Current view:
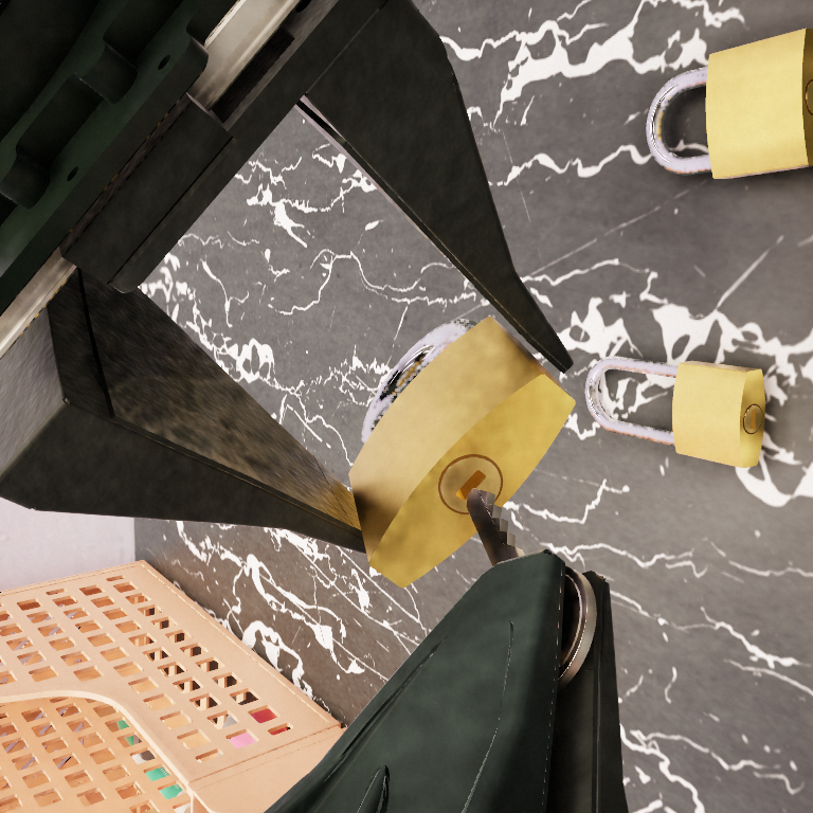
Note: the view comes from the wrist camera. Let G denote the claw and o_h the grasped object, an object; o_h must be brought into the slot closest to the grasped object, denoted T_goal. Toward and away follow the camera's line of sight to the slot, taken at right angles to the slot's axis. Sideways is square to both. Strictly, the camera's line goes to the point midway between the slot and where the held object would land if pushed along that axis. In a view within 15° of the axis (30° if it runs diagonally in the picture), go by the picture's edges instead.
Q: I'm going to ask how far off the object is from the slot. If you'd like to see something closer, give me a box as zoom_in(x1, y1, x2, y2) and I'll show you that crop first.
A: zoom_in(350, 360, 580, 590)
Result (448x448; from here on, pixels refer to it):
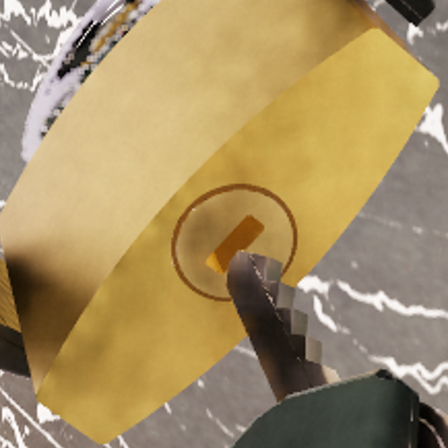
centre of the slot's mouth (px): (235, 244)
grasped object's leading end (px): (240, 260)
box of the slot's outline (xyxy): [203, 212, 266, 276]
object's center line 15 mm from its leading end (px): (293, 371)
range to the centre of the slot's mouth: 16.7 cm
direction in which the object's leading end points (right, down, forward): [-0.22, -0.51, 0.84]
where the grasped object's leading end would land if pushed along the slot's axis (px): (213, 208)
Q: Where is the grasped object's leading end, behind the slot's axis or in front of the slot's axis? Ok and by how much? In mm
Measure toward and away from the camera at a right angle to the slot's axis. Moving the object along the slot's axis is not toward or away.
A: in front, 4 mm
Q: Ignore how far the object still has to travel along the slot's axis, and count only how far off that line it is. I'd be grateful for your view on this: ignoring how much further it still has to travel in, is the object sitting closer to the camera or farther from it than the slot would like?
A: closer
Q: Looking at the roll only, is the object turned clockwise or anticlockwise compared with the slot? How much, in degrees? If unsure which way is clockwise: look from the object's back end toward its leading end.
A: anticlockwise, 11°
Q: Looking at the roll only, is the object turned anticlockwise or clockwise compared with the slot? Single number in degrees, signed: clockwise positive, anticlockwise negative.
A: -11
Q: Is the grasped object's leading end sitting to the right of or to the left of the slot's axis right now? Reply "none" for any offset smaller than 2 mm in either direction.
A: none
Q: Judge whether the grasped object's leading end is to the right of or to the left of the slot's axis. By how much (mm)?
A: 0 mm
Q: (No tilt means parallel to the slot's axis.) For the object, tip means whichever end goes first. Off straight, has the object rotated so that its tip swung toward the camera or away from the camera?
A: Toward the camera
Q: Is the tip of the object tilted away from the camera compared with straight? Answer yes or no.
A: no
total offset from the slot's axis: 4 mm
